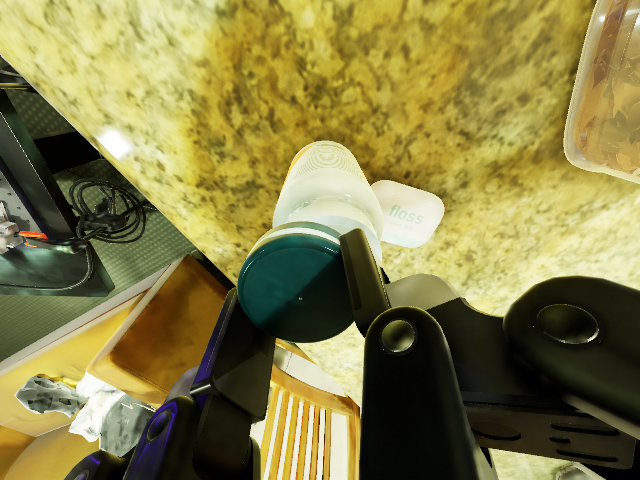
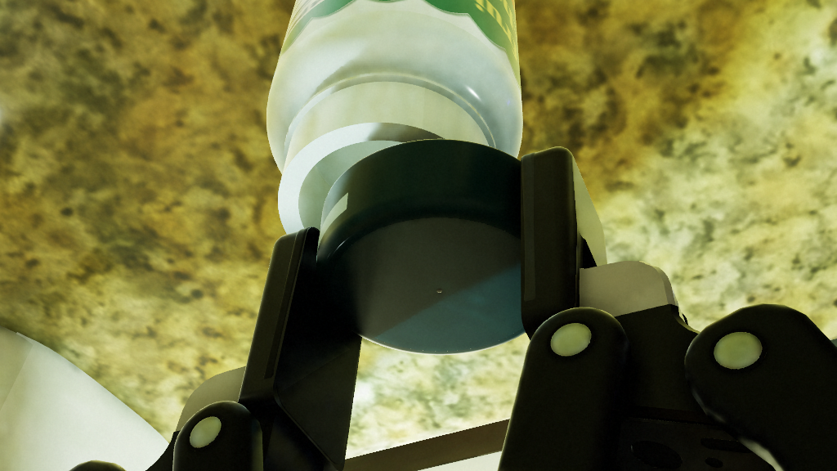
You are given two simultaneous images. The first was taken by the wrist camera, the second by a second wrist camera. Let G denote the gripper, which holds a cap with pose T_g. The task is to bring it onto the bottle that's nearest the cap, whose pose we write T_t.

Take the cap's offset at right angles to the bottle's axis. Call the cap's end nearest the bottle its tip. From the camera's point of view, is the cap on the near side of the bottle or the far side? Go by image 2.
The near side.
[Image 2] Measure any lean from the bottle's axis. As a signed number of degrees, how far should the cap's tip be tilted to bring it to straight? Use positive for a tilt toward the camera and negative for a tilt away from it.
-7.6°
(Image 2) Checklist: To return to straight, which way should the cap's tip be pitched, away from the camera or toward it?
The tip should be pitched 7.6° away from the camera.
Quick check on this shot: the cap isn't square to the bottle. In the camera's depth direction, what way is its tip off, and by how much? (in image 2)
Toward the camera, 7.6°
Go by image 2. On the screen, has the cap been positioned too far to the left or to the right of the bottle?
It has been positioned too far to the right.
